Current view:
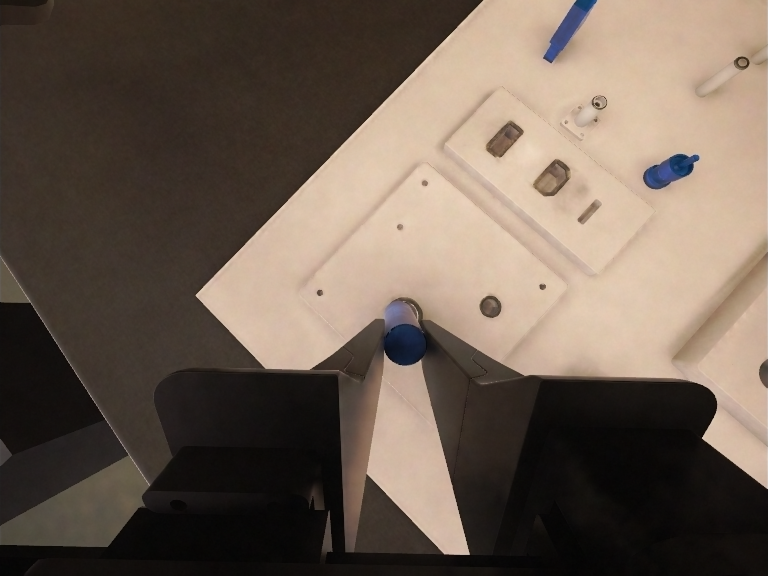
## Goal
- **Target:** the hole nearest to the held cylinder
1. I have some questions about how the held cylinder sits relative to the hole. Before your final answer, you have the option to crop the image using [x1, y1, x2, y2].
[350, 280, 450, 380]
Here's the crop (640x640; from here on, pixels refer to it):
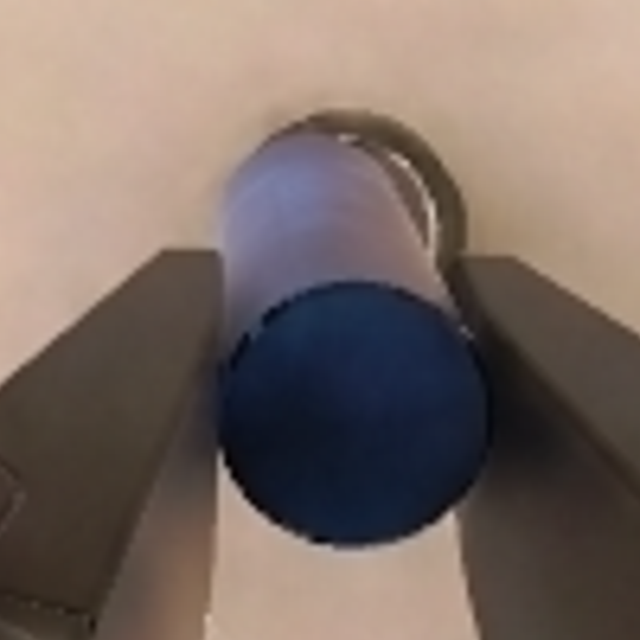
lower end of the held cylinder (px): [308, 223]
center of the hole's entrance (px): [341, 232]
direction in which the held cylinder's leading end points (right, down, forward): [0.00, -0.13, 0.99]
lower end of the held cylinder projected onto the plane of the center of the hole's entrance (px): [308, 222]

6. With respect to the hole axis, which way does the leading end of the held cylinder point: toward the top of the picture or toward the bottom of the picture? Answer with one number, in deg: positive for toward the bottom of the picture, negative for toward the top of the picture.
-12

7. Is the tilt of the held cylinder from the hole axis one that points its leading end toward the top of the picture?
yes

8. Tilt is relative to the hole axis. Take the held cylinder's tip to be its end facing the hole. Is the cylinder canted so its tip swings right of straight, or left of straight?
Left

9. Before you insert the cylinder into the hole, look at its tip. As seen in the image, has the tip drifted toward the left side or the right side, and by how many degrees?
The left side, 2 degrees

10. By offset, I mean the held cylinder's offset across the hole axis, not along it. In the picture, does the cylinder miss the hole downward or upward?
It misses upward in the picture.

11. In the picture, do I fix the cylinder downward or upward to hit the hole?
Fix it downward in the picture.
